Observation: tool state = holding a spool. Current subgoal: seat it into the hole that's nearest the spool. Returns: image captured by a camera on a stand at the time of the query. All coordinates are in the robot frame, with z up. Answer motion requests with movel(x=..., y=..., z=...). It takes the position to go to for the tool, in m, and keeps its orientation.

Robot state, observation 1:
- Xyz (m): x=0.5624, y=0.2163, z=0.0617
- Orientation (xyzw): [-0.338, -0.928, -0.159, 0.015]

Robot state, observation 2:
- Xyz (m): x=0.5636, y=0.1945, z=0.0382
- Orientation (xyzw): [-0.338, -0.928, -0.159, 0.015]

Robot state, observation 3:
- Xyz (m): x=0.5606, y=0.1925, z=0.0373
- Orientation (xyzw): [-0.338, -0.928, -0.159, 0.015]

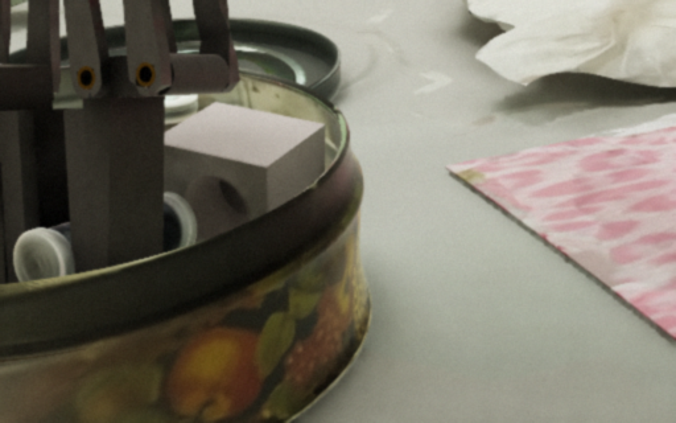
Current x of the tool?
0.5606
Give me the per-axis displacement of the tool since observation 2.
x=-0.0030, y=-0.0020, z=-0.0009
